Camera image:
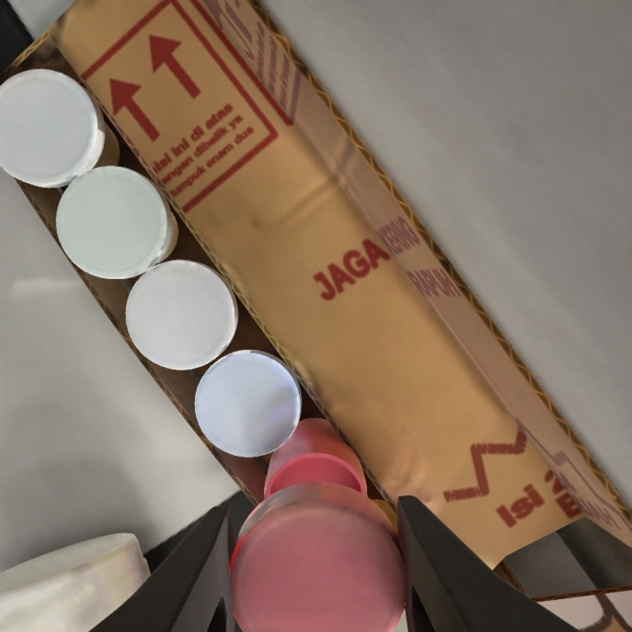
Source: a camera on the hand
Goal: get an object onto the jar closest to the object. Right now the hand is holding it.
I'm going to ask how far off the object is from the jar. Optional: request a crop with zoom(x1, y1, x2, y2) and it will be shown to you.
zoom(110, 282, 460, 632)
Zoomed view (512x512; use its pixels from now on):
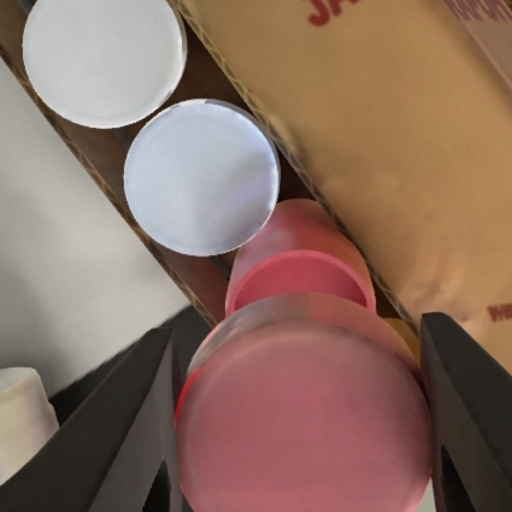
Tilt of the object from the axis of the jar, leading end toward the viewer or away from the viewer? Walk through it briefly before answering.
Leading end at (303, 409)
10 mm back along its center line: (304, 452)
If it were straight, that would be at (304, 447)
The difference has a component of 5.2 px away from the viewer
At about 8.68 px/mm, that's 5.2 / 8.68 = 0.6 mm
Its back end leans asin(0.6 / 10) = 3° that way, so its leading end points toward the viewer
Answer: toward
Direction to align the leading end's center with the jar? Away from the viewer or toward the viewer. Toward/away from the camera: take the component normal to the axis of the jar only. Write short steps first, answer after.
Leading end at (303, 409), jar at (301, 325)
Gap along the axis ≈ 37.2 mm
Pushed straight on, it lands at (300, 311)
Its miss has a component of 13.9 px toward the viewer
Scale that way ≈ 6.04 px/mm
Offset = 13.9 / 6.04 = 2.3 mm
Answer: away
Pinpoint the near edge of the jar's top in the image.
(299, 249)
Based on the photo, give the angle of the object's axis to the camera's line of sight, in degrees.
27
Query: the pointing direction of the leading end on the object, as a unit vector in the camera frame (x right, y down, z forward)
[-0.01, -0.11, 0.99]
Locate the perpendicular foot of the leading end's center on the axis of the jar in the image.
(303, 427)
